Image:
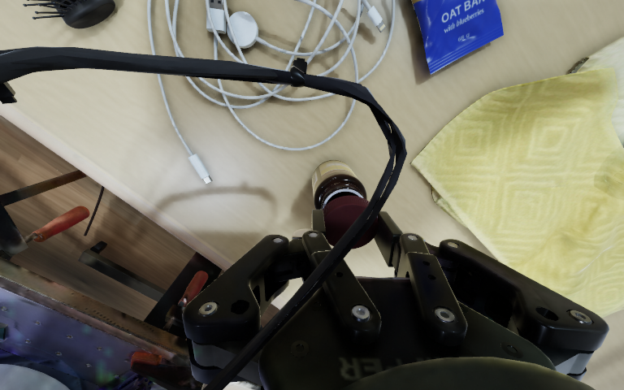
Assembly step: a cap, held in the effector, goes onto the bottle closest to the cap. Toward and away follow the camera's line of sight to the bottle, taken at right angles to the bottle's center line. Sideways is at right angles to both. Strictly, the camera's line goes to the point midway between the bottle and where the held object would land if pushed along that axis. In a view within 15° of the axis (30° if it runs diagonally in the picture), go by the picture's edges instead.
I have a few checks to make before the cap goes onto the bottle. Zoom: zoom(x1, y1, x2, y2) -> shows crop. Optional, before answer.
zoom(300, 170, 400, 270)
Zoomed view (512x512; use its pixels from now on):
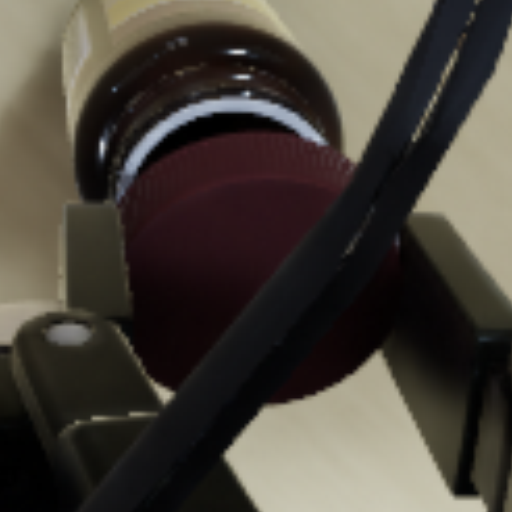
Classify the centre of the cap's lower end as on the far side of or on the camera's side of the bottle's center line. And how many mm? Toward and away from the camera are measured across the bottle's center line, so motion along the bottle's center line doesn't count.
far side, 0.2 mm
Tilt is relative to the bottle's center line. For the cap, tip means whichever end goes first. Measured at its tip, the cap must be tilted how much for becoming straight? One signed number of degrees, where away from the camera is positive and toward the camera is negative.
+10°
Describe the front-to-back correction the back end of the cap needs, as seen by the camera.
Leaning toward the camera
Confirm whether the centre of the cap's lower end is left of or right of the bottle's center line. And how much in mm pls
left, 0.1 mm
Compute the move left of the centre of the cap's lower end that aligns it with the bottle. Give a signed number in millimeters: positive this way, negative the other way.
-0.1
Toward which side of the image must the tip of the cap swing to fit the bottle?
Left
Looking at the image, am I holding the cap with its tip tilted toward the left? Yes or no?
No
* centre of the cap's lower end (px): (245, 253)
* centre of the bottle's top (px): (229, 207)
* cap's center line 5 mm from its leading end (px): (250, 275)
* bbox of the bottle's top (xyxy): [114, 99, 342, 308]
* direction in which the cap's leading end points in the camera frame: [0.00, -0.53, 0.85]
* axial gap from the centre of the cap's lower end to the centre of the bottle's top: 15.3 mm
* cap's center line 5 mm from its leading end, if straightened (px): (251, 269)
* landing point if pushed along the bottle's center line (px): (228, 209)
